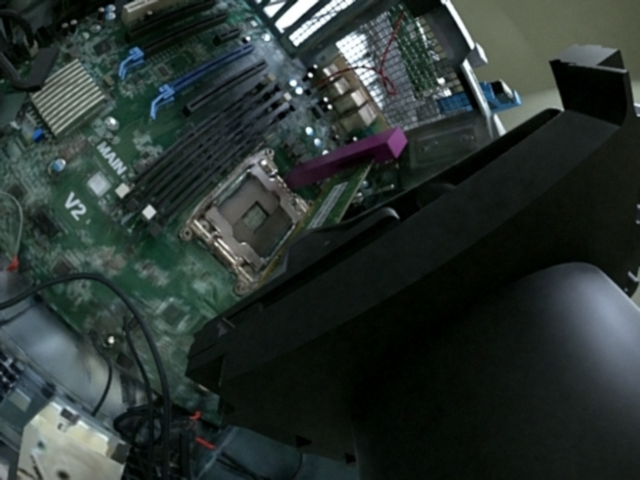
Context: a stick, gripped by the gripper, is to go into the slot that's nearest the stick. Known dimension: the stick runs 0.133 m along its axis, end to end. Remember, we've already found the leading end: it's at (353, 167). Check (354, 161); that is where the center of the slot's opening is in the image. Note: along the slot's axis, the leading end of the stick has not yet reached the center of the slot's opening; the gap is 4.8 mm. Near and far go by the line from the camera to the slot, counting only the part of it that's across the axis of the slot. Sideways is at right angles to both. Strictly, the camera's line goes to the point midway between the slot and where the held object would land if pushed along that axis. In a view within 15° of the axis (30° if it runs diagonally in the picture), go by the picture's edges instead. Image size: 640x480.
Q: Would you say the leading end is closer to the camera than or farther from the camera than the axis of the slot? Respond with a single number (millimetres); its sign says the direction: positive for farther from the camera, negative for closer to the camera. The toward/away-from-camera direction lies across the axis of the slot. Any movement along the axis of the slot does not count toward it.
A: 0.1
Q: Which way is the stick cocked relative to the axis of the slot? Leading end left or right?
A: left
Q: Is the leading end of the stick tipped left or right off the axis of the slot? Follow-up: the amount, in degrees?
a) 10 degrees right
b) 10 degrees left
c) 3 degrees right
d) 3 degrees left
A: d
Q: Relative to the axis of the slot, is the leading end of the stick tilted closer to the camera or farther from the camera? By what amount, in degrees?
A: farther, 6 degrees
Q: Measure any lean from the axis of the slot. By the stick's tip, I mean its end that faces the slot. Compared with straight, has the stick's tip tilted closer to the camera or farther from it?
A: Farther from the camera.
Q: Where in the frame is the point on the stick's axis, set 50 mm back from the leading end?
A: (317, 222)
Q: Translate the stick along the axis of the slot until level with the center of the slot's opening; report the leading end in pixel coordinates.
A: (356, 163)
